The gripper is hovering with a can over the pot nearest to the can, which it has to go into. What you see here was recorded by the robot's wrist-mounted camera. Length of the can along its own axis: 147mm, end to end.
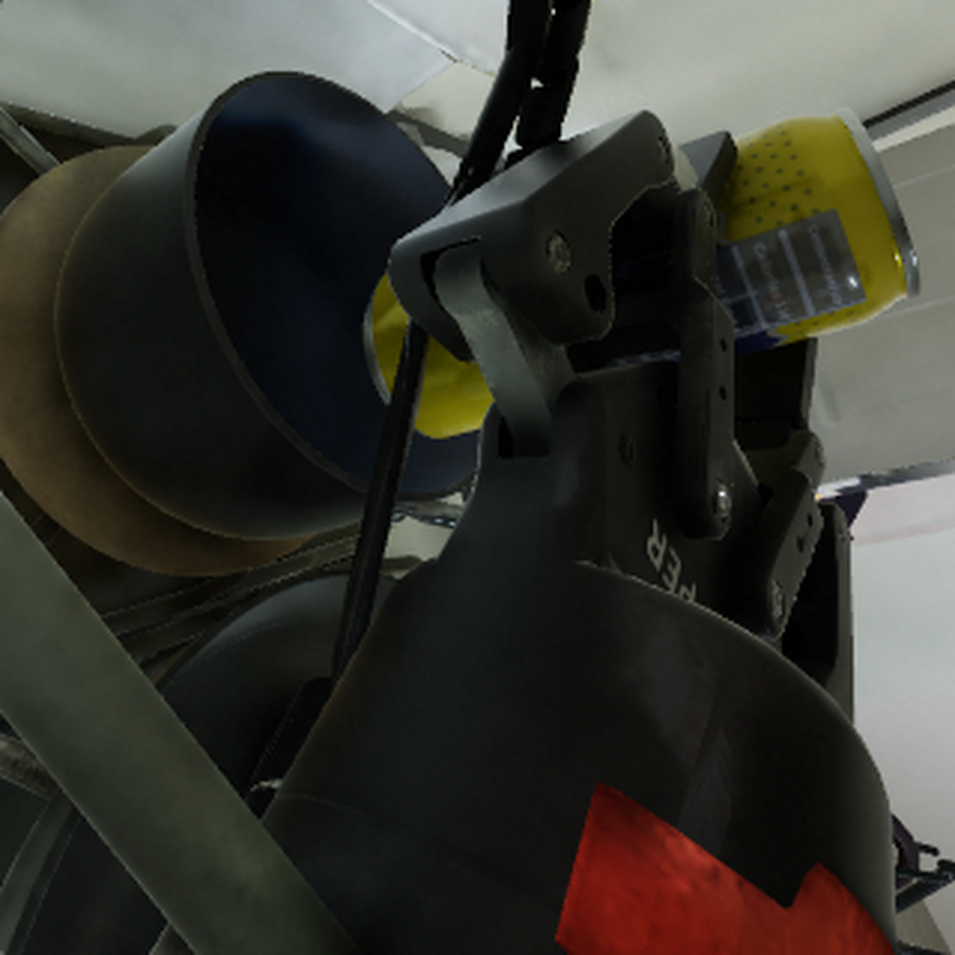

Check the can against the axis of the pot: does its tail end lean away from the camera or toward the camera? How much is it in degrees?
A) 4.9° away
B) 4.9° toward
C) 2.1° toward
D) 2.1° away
A
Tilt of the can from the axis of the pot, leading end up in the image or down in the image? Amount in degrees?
Up, 4.9°
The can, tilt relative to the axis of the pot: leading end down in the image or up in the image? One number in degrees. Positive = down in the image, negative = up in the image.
-4.9
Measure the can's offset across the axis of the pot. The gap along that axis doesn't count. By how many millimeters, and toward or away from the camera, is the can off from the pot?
26.3 mm toward the camera.
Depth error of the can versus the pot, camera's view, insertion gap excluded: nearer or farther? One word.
nearer
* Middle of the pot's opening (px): (386, 271)
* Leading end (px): (405, 356)
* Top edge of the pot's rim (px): (294, 77)
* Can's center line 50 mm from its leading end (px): (541, 311)
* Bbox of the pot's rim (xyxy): [195, 77, 510, 493]
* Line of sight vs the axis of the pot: 55.6°
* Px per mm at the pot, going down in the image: 2.7
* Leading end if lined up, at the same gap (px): (408, 260)
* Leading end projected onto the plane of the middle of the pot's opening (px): (382, 367)
